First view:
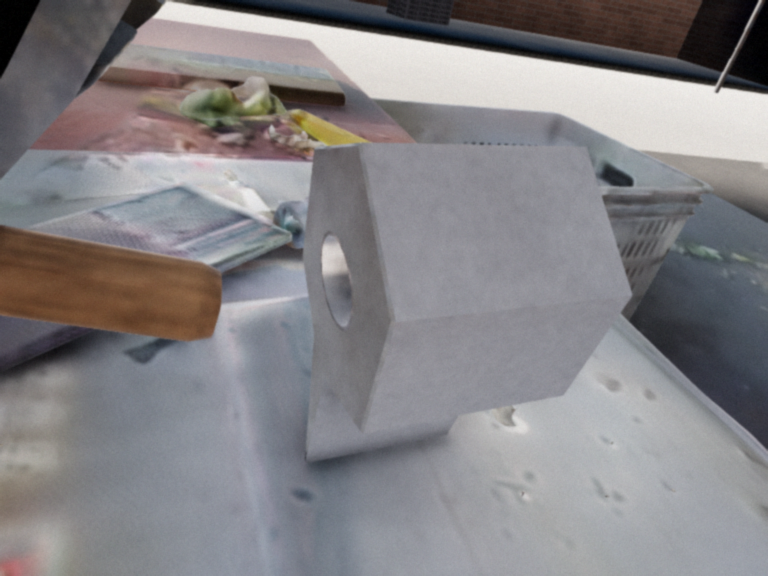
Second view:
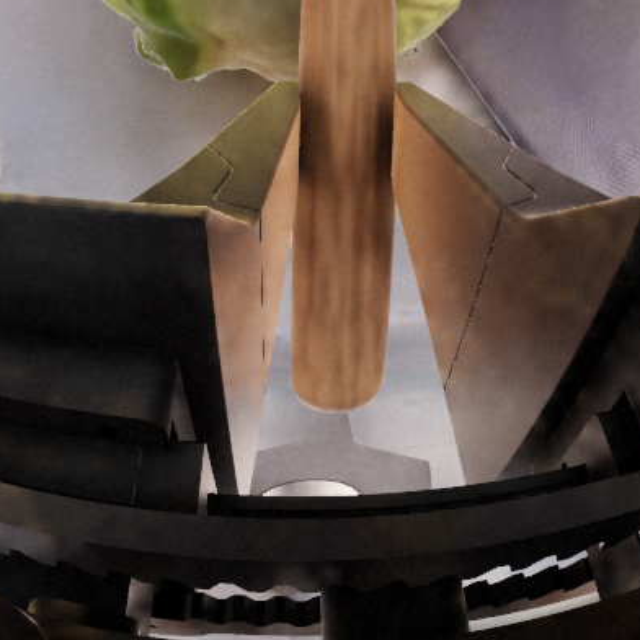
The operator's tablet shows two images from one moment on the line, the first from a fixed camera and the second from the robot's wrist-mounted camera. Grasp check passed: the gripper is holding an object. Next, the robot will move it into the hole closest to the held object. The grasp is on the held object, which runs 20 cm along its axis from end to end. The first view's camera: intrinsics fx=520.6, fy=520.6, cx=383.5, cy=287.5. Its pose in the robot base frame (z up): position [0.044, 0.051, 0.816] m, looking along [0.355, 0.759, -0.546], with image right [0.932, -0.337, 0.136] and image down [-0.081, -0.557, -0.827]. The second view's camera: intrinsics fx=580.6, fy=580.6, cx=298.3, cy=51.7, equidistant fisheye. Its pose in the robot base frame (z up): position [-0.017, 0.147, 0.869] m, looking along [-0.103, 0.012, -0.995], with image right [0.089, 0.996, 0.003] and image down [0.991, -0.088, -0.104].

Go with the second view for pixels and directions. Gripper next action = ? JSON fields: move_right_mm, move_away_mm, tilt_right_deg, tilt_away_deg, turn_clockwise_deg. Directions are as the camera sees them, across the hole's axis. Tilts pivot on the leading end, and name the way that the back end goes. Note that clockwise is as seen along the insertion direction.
{"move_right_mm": -8.9, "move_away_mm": -10.1, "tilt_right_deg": -5, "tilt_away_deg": 15, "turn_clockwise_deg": 0}
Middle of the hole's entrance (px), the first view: (335, 280)
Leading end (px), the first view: (219, 304)
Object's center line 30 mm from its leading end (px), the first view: (68, 280)
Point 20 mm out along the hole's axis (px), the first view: (241, 287)
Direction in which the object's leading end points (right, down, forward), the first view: [0.89, 0.18, 0.41]
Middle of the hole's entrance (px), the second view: (307, 502)
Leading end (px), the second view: (336, 397)
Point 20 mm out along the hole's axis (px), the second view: (300, 435)
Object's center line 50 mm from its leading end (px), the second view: (343, 208)
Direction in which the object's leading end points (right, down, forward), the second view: [0.00, 0.99, 0.15]
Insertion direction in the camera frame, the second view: [0.09, 0.99, -0.10]
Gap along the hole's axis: 24 mm
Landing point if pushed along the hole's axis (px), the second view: (343, 475)
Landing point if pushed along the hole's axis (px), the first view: (322, 295)
